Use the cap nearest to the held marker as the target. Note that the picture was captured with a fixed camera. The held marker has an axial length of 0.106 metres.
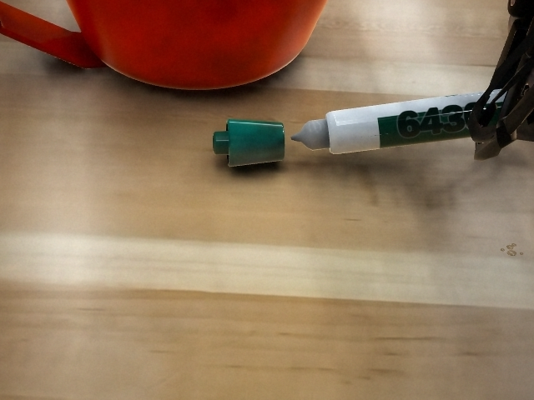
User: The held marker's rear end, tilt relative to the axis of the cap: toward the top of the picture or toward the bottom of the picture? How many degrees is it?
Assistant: Up, 6°

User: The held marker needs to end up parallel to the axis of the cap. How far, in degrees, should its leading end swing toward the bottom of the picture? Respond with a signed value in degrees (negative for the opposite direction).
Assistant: -6

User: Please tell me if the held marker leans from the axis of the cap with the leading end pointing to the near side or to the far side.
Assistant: Far side

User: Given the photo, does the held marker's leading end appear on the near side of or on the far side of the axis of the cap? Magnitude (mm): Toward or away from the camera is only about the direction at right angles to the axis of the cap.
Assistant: Can't tell exactly from this view: somewhere between 9.0 mm to the near side and 7.0 mm to the far side. A closer look or another angle would help.

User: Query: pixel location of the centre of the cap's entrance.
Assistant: [282, 141]

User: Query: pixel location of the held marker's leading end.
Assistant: [290, 138]

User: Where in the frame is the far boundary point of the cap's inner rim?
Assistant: [280, 141]

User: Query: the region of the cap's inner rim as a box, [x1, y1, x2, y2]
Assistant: [280, 124, 284, 158]

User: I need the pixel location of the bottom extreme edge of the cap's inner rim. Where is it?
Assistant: [283, 158]

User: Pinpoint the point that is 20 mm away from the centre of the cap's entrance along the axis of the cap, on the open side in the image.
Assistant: [331, 139]

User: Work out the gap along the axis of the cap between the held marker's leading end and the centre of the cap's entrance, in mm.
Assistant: 3.2 mm
